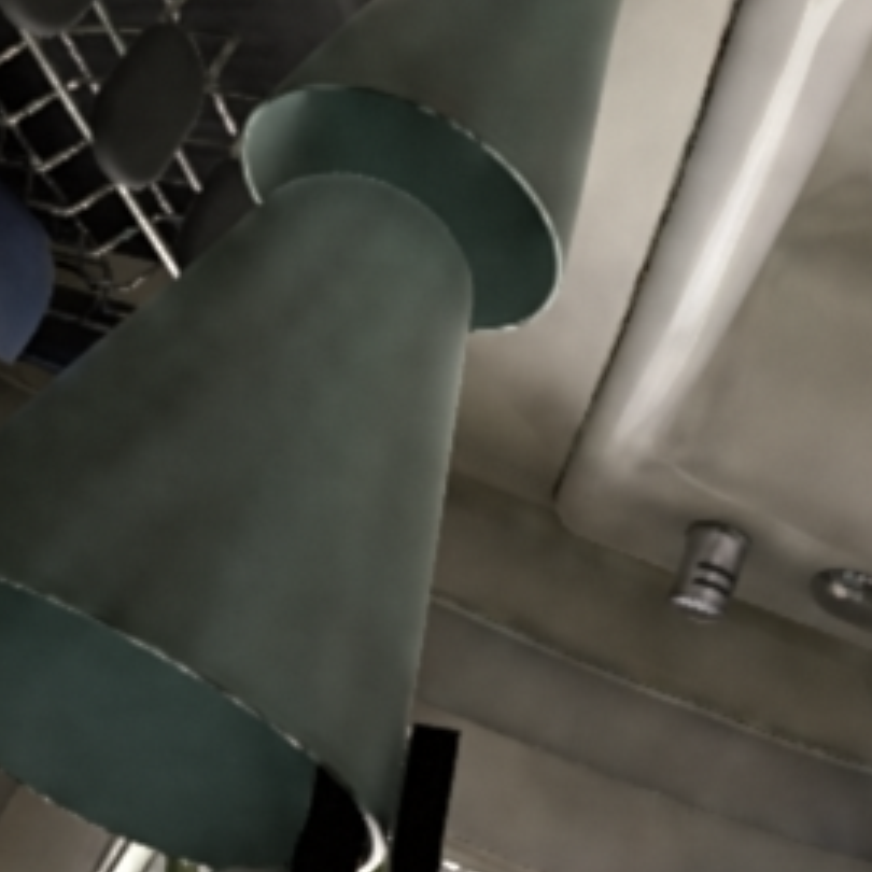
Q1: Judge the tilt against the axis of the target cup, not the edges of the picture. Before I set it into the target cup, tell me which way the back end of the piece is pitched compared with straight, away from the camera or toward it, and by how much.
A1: Toward the camera by 22°
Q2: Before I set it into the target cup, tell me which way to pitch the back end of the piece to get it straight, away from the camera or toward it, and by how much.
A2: Away from the camera by 22°
